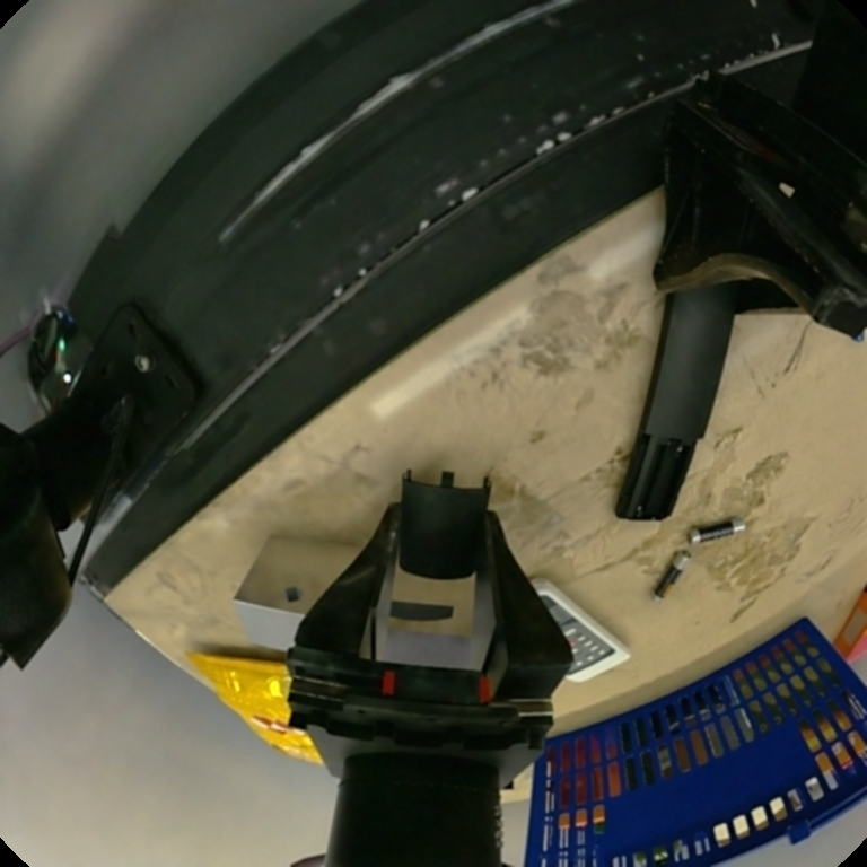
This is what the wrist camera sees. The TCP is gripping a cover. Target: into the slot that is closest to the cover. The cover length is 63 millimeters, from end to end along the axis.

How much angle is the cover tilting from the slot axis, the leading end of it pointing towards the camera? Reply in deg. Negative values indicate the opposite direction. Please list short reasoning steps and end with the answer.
If it were straight, the cover would be seen about 44° from end-on
It's seen about 44° from end-on
Its tail end leans 44 - 44 = 0°
=> 0
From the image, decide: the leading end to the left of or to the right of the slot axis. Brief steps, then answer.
Leading end at (435, 575), slot at (412, 611)
Gap along the axis ≈ 20.4 mm
Pushed straight in, it lands at (433, 601)
Its miss has a component of 20.1 px to the right
Scale that way ≈ 1.92 px/mm
Offset = 20.1 / 1.92 = 10.5 mm
=> right
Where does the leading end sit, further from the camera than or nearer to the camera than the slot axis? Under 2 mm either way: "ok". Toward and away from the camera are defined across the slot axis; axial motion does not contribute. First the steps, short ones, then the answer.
Leading end at (435, 575), slot at (412, 611)
Gap along the axis ≈ 20.4 mm
Pushed straight in, it lands at (433, 601)
Its miss has a component of 11.4 px further from the camera
Scale that way ≈ 1.42 px/mm
Offset = 11.4 / 1.42 = 8.0 mm
=> further
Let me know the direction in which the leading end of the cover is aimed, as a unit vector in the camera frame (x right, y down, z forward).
[-0.08, 0.89, 0.45]
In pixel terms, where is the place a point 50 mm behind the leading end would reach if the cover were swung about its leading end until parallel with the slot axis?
(443, 493)
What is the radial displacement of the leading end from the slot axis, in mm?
13.2 mm
